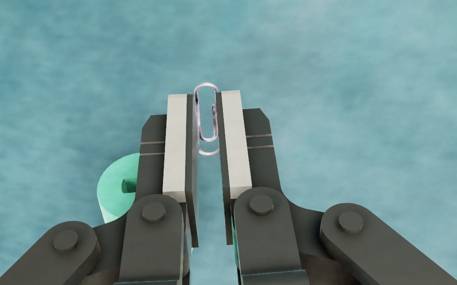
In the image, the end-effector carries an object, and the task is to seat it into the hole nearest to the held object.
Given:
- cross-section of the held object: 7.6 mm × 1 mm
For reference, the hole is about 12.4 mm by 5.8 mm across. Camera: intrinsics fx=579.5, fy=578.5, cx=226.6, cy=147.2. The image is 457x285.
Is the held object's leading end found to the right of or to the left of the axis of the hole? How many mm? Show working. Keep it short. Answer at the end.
Leading end at (209, 155), hole at (141, 184)
Gap along the axis ≈ 5.4 mm
Pushed straight in, it lands at (210, 166)
Its miss has a component of 70.3 px to the right
Scale that way ≈ 3.26 px/mm
Offset = 70.3 / 3.26 = 21.6 mm
Answer: right, 21.6 mm
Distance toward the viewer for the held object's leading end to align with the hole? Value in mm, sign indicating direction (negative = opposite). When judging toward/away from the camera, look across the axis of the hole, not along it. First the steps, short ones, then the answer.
Leading end at (209, 155), hole at (141, 184)
Gap along the axis ≈ 5.4 mm
Pushed straight in, it lands at (210, 166)
Its miss has a component of 8.5 px away from the viewer
Scale that way ≈ 2.46 px/mm
Offset = 8.5 / 2.46 = 3.5 mm
Answer: 3.5
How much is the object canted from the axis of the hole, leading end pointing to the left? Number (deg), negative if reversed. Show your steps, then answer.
Leading end at (209, 155)
20 mm back along its center line: (205, 107)
If it were straight, that would be at (206, 107)
The difference has a component of 1.2 px to the left
At about 3.57 px/mm, that's 1.2 / 3.57 = 0.3 mm
Its back end leans asin(0.3 / 20) = 1° that way, so its leading end points to the right
Answer: -1
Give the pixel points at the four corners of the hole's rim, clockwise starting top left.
(121, 178), (162, 175), (162, 190), (121, 193)
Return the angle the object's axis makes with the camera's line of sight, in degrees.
42°
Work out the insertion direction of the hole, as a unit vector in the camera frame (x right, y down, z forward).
[0.02, 0.68, 0.73]
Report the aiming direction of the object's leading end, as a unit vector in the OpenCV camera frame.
[0.04, 0.68, 0.73]
